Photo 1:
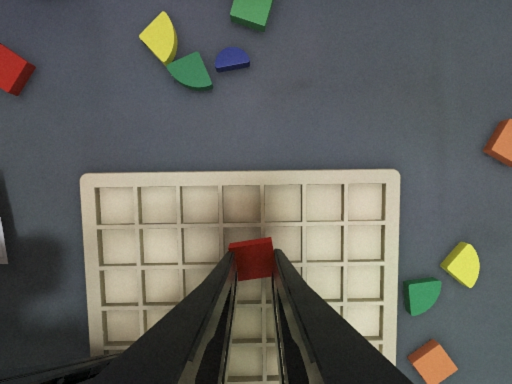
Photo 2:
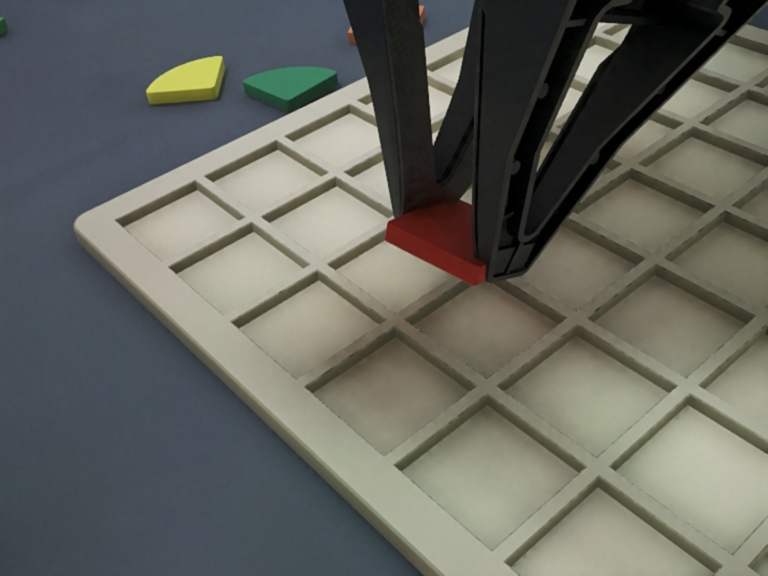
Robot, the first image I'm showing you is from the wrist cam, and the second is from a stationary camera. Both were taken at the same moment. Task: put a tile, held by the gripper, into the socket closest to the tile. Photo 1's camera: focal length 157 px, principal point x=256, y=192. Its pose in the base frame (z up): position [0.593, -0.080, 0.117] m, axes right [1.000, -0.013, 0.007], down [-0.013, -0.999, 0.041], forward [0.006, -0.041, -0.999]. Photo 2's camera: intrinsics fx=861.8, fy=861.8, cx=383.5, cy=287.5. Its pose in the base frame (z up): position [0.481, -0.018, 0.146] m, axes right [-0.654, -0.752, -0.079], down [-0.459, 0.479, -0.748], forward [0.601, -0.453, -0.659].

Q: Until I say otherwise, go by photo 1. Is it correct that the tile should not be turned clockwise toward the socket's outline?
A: No
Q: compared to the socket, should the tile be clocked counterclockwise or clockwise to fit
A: clockwise
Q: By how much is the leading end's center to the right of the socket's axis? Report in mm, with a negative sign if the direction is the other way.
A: 8.4
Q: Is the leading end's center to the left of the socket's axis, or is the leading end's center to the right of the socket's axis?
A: Right
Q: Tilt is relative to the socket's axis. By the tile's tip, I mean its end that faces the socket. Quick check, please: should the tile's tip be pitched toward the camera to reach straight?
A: No
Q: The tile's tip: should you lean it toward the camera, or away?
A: away
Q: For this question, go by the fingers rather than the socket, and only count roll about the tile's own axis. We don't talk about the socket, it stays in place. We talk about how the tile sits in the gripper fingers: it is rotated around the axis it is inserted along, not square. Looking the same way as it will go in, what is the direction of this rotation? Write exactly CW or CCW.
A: CCW
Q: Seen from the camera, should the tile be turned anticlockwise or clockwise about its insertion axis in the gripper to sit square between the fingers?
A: Clockwise
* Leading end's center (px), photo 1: x=253, y=256
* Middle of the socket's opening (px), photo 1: x=242, y=245
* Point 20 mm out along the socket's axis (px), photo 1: x=239, y=258
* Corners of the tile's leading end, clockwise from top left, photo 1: x=228, y=242, x=271, y=236, x=277, y=269, x=238, y=275
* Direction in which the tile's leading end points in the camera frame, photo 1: [0.00, -0.33, 0.94]
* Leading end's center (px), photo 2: x=459, y=247
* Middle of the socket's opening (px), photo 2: x=484, y=318
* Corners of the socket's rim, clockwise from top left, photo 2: x=404, y=319, x=483, y=266, x=566, y=318, x=486, y=378
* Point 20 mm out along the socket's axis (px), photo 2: x=484, y=252
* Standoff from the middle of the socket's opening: 16.3 mm
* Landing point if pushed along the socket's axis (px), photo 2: x=461, y=300
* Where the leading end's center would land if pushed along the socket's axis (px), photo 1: x=254, y=246
